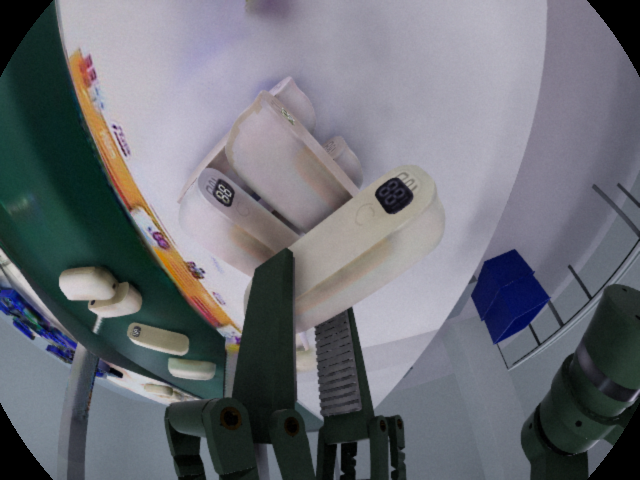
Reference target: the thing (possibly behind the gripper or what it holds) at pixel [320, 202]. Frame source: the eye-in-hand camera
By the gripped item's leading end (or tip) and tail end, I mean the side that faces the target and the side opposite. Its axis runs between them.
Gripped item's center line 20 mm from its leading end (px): (342, 267)
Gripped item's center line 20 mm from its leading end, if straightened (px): (339, 268)
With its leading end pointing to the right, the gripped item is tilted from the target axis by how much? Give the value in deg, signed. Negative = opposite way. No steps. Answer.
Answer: -4
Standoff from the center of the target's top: 7.3 mm
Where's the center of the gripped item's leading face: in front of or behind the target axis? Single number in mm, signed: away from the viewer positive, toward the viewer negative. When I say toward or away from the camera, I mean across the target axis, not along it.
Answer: 20.2
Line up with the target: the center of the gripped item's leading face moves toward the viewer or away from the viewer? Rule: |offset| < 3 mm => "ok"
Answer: Toward
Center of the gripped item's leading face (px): (332, 239)
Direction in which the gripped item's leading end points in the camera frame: [-0.19, -0.65, 0.74]
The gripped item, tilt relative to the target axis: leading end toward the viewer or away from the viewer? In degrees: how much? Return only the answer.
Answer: 1 degree away
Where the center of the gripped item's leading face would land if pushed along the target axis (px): (330, 230)
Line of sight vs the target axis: 35 degrees
